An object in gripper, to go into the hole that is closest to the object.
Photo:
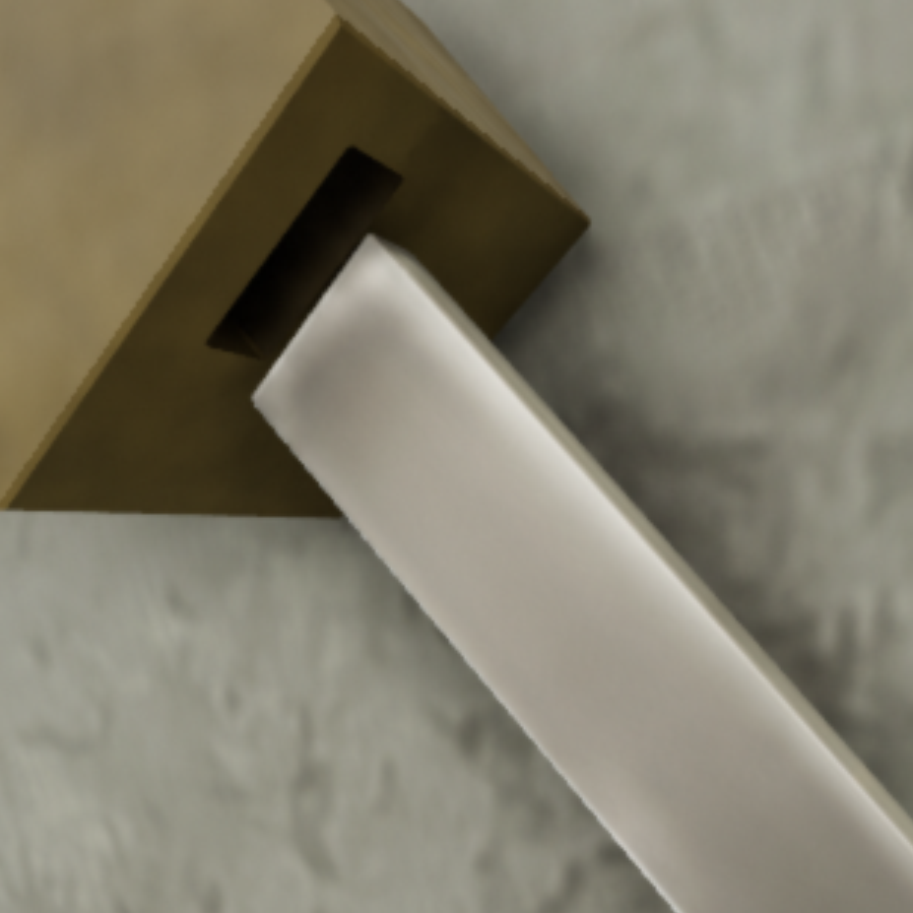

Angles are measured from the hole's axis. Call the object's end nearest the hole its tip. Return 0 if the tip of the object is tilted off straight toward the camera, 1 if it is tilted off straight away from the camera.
1
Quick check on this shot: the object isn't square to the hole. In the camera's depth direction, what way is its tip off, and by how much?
Away from the camera, 4°
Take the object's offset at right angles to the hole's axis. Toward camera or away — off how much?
5 mm away from the camera.
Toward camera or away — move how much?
5 mm toward the camera.
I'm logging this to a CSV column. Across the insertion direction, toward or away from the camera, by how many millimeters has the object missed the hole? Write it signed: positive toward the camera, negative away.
-5
